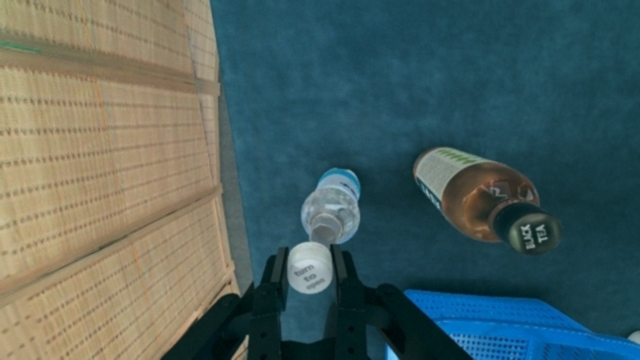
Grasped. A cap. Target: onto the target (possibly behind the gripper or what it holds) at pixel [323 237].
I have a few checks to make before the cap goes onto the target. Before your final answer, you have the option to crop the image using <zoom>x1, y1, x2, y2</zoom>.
<zoom>260, 200, 360, 300</zoom>
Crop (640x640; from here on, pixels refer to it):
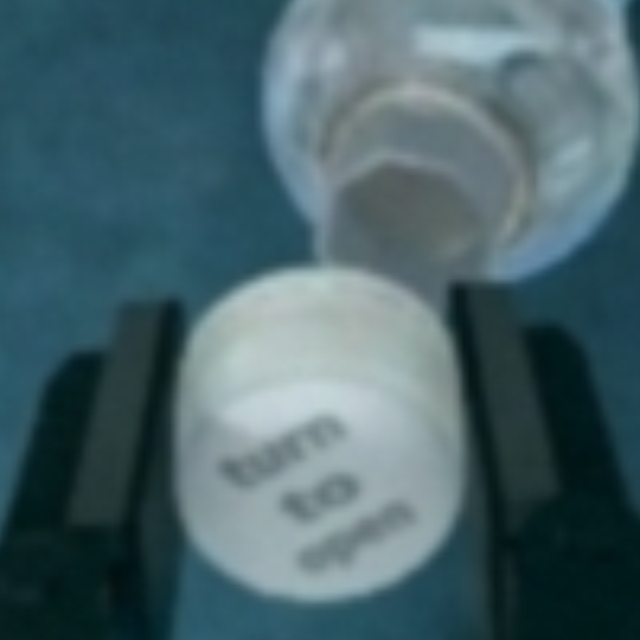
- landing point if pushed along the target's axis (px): [374, 234]

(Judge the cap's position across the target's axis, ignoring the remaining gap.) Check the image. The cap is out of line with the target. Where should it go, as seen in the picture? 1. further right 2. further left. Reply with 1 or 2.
1

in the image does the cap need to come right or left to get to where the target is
right
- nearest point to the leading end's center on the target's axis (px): [358, 386]
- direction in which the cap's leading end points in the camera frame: [-0.04, -0.35, 0.93]
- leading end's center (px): [320, 382]

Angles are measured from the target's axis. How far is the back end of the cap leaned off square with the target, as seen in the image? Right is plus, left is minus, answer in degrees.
13°

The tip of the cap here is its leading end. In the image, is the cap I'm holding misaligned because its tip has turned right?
No
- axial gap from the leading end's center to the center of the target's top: 34 mm
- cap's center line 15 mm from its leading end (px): [320, 482]
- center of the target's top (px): [406, 237]
